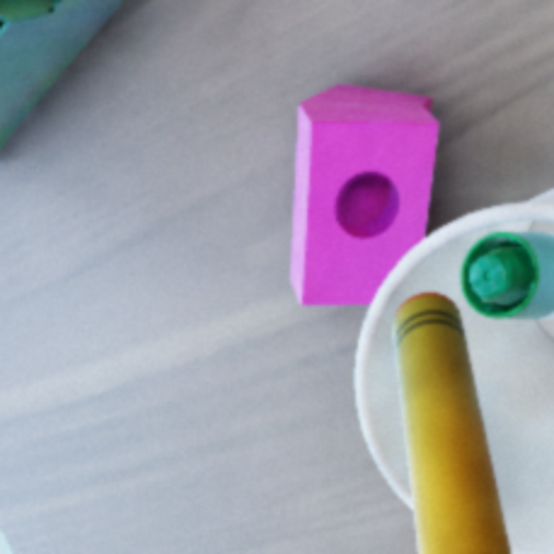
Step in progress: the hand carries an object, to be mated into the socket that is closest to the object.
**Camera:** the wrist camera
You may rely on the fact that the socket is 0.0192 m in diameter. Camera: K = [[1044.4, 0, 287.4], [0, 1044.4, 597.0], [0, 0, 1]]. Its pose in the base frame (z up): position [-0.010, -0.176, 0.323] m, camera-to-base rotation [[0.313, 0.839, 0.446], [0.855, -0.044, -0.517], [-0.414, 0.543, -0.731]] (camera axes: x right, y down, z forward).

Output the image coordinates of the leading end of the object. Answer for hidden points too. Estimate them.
x=426, y=321

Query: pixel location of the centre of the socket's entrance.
x=367, y=205

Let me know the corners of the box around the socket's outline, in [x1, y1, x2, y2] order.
[335, 171, 399, 238]

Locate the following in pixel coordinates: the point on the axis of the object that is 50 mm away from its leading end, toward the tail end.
x=447, y=451

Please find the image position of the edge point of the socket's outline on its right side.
x=399, y=204

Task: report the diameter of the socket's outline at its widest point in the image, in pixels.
69 px

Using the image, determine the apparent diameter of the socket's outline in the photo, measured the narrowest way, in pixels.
62 px

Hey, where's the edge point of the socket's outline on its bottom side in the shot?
x=365, y=238

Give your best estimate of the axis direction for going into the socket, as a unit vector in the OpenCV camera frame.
[-0.15, -0.61, 0.77]

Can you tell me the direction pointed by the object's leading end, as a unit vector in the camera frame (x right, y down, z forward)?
[0.01, -0.70, 0.71]

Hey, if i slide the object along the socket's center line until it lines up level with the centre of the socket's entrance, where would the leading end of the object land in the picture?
x=356, y=208

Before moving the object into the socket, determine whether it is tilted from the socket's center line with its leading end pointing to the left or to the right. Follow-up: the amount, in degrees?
Right, 9 degrees

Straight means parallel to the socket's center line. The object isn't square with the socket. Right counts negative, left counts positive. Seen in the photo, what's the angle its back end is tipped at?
9°

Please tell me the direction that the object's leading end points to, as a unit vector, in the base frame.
[-0.27, -0.33, -0.91]

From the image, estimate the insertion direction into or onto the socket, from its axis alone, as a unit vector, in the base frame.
[-0.22, -0.50, -0.84]

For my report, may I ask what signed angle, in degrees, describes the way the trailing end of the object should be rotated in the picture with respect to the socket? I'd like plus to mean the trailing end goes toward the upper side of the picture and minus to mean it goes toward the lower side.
+6°
